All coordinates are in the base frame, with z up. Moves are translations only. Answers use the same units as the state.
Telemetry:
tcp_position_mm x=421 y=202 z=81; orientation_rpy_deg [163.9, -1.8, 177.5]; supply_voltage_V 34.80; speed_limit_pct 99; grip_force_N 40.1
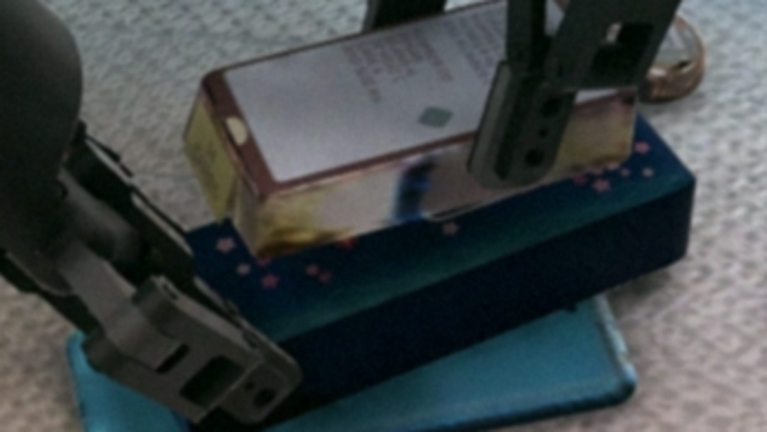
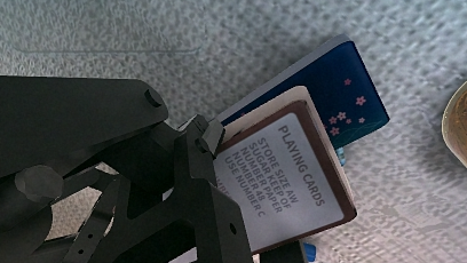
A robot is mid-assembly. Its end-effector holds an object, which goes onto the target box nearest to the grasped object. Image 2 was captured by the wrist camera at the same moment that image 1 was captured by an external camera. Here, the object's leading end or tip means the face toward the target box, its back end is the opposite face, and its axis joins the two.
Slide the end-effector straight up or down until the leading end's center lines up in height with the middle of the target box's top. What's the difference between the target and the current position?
x=0 y=0 z=-27
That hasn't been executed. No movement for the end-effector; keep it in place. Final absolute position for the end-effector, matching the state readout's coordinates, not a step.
x=421 y=202 z=81
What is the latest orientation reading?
[163.9, -1.8, 177.5]
